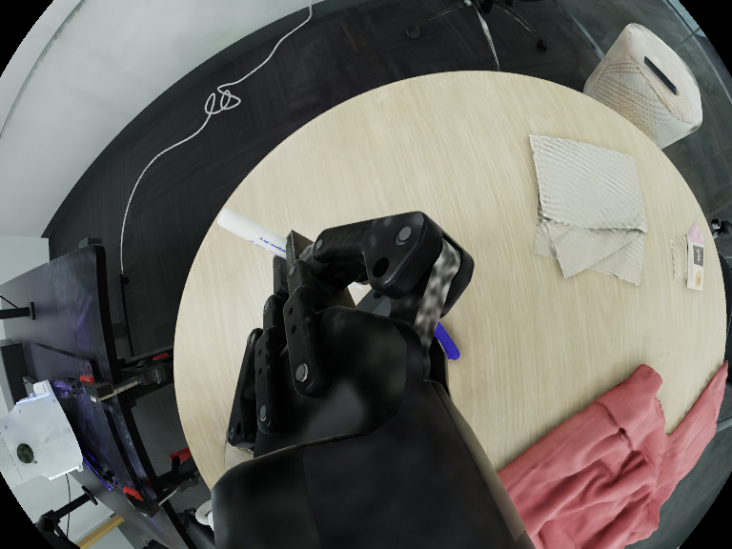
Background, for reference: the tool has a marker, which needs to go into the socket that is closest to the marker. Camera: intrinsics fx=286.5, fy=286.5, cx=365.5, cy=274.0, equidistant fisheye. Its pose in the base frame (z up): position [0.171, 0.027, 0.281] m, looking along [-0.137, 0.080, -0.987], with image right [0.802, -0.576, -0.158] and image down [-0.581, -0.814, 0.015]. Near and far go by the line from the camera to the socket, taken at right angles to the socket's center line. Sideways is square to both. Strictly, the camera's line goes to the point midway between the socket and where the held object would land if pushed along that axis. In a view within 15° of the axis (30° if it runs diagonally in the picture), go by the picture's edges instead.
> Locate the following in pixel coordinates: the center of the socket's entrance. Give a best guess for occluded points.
(380, 292)

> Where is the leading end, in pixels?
(363, 288)

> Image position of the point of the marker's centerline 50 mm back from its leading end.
(301, 256)

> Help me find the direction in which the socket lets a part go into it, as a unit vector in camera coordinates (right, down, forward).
[0.64, 0.64, 0.42]

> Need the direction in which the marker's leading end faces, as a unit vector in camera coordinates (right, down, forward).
[0.72, 0.39, 0.58]

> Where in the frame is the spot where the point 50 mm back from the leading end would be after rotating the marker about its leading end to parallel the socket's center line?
(310, 237)

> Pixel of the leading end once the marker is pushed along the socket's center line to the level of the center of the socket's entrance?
(381, 306)

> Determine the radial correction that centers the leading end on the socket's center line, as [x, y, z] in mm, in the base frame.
[2.7, 8.9, -14.4]

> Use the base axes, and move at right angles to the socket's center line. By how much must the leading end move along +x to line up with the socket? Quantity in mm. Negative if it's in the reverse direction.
+2.7

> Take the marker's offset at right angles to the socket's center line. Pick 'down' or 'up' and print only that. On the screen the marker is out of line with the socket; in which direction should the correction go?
up

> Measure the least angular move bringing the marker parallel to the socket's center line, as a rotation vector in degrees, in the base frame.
[-13, 4, -10]

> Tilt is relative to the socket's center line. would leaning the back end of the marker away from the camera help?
yes

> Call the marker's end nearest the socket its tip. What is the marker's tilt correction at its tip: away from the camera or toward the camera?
The tip needs 11° toward the camera.

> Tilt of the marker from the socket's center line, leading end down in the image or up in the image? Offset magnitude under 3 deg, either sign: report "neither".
Up

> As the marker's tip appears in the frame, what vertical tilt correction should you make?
Tip tilted down

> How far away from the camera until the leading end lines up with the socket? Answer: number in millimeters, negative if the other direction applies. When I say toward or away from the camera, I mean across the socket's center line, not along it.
+15.9

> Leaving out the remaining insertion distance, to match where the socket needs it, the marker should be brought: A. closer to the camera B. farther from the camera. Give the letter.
B
